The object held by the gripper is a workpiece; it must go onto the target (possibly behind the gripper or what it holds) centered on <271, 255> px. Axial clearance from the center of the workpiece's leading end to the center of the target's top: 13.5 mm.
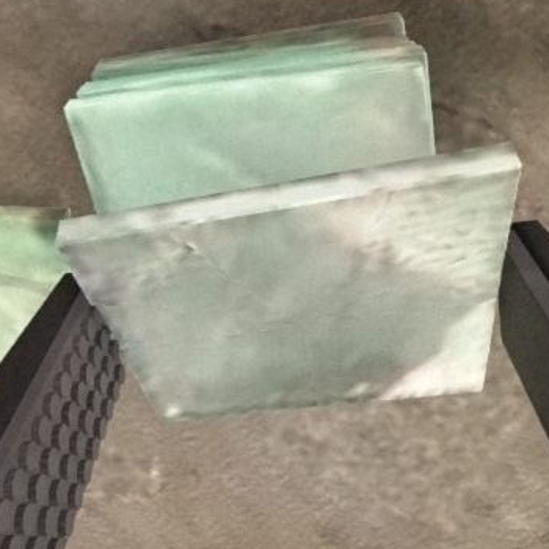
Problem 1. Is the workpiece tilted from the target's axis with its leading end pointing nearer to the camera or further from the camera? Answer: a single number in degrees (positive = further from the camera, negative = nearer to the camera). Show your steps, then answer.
Leading end at (299, 303)
10 mm back along its center line: (304, 360)
If it were straight, that would be at (302, 345)
The difference has a component of 17.4 px further from the camera
At about 5.02 px/mm, that's 17.4 / 5.02 = 3.5 mm
Its tail end leans asin(3.5 / 10) = 20° that way, so its leading end points nearer to the camera
Answer: -20

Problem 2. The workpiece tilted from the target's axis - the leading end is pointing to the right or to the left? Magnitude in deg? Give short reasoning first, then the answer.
Leading end at (299, 303)
10 mm back along its center line: (304, 360)
If it were straight, that would be at (302, 345)
The difference has a component of 2.5 px to the right
At about 6.38 px/mm, that's 2.5 / 6.38 = 0.4 mm
Its tail end leans asin(0.4 / 10) = 2° that way, so its leading end points to the left
Answer: left, 2 degrees

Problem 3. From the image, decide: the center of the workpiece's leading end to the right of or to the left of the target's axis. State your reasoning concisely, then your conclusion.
Leading end at (299, 303), target at (271, 255)
Gap along the axis ≈ 13.5 mm
Pushed straight on, it lands at (297, 255)
Its miss has a component of 25.3 px to the right
Scale that way ≈ 5.33 px/mm
Offset = 25.3 / 5.33 = 4.7 mm
Answer: right
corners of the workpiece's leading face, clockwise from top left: (46, 202), (512, 144), (479, 375), (162, 406)
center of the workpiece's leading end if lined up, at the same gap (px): (271, 303)
